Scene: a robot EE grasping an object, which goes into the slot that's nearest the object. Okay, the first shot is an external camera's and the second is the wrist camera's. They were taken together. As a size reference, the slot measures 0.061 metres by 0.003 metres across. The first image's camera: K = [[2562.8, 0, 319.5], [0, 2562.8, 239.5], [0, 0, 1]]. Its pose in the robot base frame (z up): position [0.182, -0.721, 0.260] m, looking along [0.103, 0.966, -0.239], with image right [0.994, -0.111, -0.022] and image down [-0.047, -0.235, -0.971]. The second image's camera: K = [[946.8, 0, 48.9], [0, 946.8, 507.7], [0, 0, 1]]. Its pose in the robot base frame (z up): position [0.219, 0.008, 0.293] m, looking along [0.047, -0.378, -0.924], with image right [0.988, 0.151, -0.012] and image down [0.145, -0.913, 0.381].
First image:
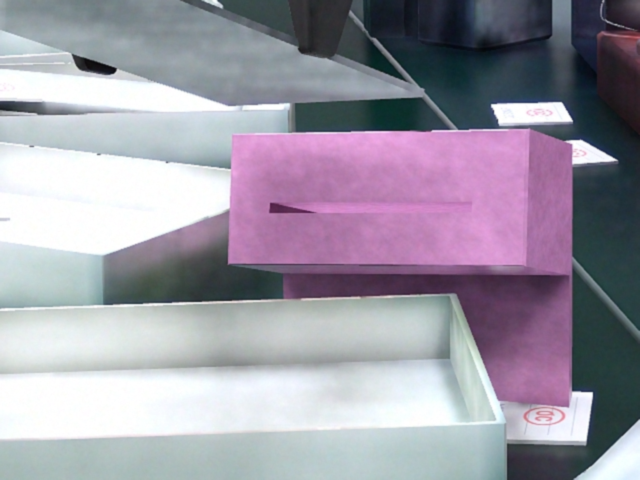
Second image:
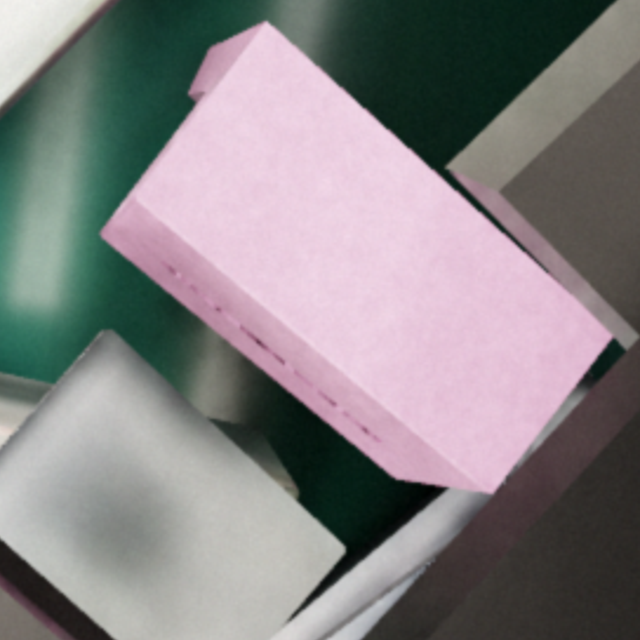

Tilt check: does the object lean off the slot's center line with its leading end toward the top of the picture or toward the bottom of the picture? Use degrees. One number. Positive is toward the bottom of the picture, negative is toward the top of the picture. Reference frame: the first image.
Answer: 1
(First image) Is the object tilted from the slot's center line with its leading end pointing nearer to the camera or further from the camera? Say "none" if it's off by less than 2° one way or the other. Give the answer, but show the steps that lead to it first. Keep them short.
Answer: Leading end at (325, 98)
50 mm back along its center line: (235, 65)
If it were straight, that would be at (248, 73)
The difference has a component of 14.7 px further from the camera
At about 3.54 px/mm, that's 14.7 / 3.54 = 4.2 mm
Its rear end leans asin(4.2 / 50) = 5° that way, so its leading end points nearer to the camera
Final answer: nearer
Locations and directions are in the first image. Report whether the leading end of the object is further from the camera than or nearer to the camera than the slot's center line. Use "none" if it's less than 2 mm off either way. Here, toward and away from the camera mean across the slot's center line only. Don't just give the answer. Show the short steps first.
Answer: The first image: leading end at (325, 98), slot at (369, 207)
The second image: leading end at (229, 440), slot at (272, 353)
Let g be the gap along the axis, d the offset away from the first image's camera, and s the offset downward in the first image
s ≈ -25.8 mm
In the first image it looks 18.1 mm out along the axis: 0.39 g + 0.92 d + 0.04 s = 18.1
In the second image it looks 16.5 mm out along the axis: 0.97 g - 0.12 d + 0.22 s = 16.5
Solving: g = 24.2 mm, d = 10.6 mm
Final answer: further
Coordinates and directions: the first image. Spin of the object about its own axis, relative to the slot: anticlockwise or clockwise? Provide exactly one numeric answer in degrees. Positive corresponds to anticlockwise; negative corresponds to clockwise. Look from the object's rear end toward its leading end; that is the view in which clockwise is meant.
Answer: 1
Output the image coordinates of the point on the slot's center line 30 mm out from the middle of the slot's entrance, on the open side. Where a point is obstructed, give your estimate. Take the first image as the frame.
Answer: (326, 197)
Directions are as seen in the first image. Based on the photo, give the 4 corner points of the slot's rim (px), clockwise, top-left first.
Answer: (269, 202), (472, 201), (471, 212), (269, 213)
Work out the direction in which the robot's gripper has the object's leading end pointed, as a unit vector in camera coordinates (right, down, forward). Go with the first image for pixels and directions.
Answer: [0.46, 0.12, 0.88]
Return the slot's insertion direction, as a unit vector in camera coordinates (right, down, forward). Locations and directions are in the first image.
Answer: [0.39, 0.07, 0.92]
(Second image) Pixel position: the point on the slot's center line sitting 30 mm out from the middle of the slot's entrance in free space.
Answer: (185, 468)
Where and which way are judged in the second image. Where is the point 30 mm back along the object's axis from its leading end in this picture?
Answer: (119, 566)
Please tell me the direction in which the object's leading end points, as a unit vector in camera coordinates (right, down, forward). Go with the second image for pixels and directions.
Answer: [0.66, -0.75, 0.04]
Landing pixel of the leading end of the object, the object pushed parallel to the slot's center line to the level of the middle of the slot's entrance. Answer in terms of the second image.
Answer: (311, 331)
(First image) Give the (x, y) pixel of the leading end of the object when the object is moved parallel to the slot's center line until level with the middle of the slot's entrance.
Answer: (359, 109)
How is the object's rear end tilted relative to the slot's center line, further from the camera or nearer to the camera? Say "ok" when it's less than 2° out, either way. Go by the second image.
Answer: nearer
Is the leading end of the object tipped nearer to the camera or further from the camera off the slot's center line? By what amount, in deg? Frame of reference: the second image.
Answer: further, 3°
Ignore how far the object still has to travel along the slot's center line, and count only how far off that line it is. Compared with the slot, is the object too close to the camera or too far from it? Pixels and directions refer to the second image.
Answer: Too close
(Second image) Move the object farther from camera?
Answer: Yes
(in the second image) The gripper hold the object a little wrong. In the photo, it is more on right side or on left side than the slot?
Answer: Right side
